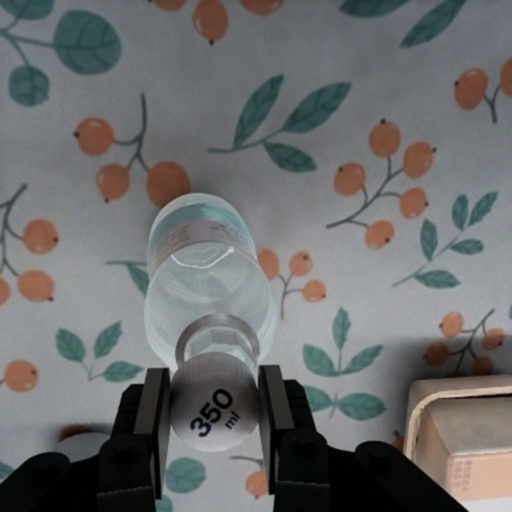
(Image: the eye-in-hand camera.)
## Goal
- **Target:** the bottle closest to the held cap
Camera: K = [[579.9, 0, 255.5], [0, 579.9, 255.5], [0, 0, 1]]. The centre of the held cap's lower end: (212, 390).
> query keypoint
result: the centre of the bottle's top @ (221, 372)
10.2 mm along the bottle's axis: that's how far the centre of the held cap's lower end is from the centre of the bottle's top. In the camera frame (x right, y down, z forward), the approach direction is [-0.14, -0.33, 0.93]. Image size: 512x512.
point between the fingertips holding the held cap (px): (214, 401)
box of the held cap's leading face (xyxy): [169, 351, 255, 428]

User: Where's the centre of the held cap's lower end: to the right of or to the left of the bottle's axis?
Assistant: left
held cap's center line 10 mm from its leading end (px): (214, 406)
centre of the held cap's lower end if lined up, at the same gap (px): (223, 388)

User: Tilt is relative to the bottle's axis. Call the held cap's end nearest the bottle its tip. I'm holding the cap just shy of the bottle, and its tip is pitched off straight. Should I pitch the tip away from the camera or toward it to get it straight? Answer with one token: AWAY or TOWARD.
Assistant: TOWARD

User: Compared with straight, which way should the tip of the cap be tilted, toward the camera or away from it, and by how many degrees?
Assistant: Toward the camera, 3°
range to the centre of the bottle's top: 21.3 cm
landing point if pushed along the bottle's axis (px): (210, 375)
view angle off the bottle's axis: 31°
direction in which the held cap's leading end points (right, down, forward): [-0.14, -0.29, 0.95]
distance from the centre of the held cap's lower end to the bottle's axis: 4 mm
